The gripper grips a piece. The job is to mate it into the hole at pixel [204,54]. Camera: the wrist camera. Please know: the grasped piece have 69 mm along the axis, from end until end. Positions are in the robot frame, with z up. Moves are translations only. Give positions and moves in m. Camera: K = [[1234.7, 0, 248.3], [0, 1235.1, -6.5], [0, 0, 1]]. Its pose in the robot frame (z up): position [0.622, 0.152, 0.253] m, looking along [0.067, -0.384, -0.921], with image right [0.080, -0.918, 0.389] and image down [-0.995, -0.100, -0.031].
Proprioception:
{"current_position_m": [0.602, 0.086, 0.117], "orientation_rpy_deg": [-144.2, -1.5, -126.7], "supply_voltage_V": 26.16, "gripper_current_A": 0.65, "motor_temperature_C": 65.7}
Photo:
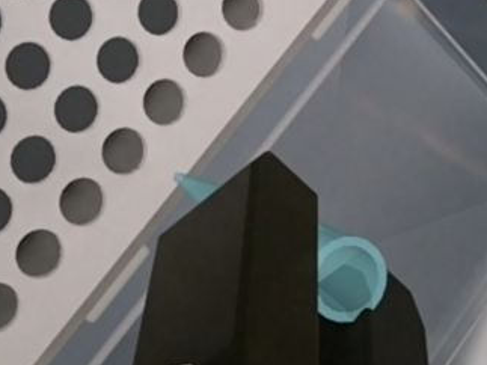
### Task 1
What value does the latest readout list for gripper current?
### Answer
0.65 A
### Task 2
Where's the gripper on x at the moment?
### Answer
0.602 m
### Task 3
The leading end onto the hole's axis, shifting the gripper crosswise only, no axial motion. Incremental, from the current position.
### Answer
[0.020, -0.005, 0.000]
